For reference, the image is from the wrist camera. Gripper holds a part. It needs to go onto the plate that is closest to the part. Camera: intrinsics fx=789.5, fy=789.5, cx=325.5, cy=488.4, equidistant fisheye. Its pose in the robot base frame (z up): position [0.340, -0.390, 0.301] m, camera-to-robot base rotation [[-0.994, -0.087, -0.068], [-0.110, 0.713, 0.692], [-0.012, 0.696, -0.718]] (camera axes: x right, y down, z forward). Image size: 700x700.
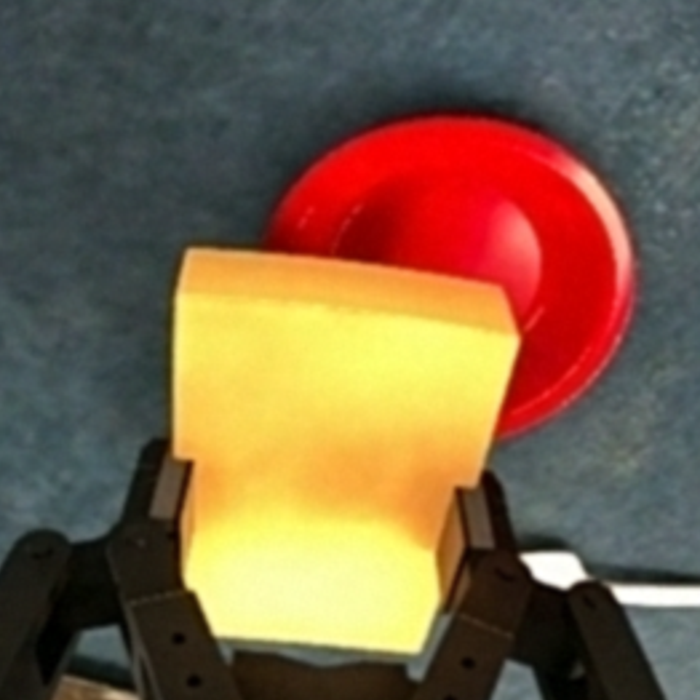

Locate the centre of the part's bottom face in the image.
(323, 446)

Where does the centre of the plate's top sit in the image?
(449, 301)

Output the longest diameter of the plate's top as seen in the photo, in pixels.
380

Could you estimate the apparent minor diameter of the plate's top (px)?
326

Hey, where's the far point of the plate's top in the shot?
(451, 447)

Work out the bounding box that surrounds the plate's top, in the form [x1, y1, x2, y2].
[255, 118, 634, 446]

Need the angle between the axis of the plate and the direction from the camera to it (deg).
31.3

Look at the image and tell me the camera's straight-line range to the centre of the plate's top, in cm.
20.1 cm

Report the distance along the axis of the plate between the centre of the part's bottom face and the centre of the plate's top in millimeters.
21.7 mm

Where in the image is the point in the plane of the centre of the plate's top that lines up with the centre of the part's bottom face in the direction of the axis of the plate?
(324, 394)

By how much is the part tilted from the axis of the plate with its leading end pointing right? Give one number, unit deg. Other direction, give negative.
-0.1

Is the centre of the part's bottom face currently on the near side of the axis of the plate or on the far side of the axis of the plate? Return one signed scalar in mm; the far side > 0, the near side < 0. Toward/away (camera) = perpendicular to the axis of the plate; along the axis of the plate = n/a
26.2

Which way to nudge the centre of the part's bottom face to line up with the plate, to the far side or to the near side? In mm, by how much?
26.2 mm to the near side

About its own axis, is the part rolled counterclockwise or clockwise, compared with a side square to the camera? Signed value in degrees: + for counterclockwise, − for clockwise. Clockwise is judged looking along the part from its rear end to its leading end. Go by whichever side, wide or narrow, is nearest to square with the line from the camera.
-4.5

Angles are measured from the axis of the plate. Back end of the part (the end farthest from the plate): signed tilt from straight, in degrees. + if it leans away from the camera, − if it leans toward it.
-3.5°

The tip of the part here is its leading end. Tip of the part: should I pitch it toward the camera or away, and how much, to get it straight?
Toward, 3.5°

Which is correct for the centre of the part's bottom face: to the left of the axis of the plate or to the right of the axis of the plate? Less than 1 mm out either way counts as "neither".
left

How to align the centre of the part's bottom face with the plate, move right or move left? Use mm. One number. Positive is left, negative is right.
-34.5

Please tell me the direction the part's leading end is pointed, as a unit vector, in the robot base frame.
[-0.01, 0.06, -1.00]

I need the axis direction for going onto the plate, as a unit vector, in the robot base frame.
[0.00, 0.00, -1.00]

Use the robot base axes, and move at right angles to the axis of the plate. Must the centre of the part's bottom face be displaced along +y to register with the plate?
no

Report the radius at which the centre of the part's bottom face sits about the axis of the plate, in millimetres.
43.3

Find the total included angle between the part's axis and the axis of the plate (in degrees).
3.5
